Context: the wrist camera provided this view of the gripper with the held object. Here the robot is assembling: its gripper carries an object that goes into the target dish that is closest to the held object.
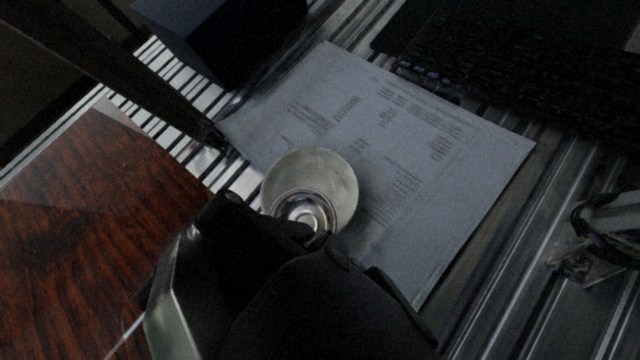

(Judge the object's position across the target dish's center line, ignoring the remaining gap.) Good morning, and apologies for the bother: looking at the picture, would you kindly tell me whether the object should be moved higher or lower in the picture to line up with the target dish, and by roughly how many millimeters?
Higher, by 34 mm
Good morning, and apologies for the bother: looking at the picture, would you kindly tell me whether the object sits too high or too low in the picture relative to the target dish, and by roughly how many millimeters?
Too low, by 34 mm
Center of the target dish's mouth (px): (307, 190)
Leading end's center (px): (305, 225)
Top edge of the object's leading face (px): (306, 200)
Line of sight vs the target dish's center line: 21°
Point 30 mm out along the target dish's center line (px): (298, 181)
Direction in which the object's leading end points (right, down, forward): [0.29, 0.32, 0.90]
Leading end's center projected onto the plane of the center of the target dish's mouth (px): (306, 225)
